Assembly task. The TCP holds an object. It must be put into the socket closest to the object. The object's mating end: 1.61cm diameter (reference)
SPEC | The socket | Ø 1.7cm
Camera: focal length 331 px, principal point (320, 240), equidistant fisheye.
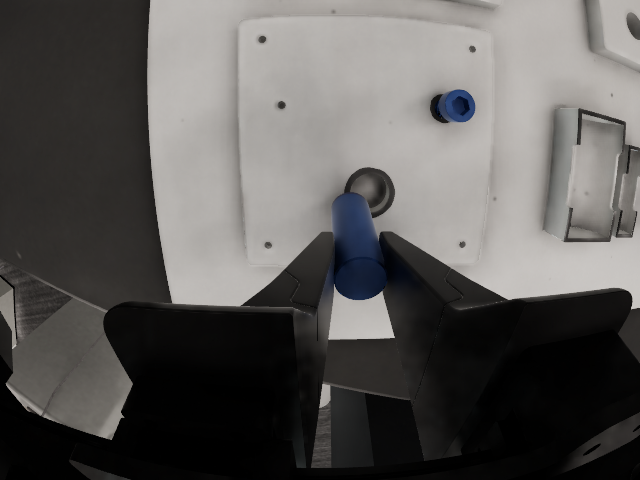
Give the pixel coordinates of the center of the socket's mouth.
(370, 193)
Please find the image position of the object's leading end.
(349, 209)
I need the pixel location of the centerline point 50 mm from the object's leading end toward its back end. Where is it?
(361, 280)
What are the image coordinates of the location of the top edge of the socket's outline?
(370, 173)
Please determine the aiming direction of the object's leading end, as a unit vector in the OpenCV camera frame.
[0.01, -0.49, 0.87]
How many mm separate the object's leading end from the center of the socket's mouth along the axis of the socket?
Unclear from nearly end-on: about 0 to 7 mm. A look from the side would help.
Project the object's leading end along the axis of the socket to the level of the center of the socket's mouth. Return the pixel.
(349, 208)
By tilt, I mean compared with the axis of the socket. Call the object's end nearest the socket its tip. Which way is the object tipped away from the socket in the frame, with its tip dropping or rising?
rising
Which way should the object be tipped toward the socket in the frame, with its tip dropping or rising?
dropping
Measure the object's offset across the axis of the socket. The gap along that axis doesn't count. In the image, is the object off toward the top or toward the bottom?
Bottom
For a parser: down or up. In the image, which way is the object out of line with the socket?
down
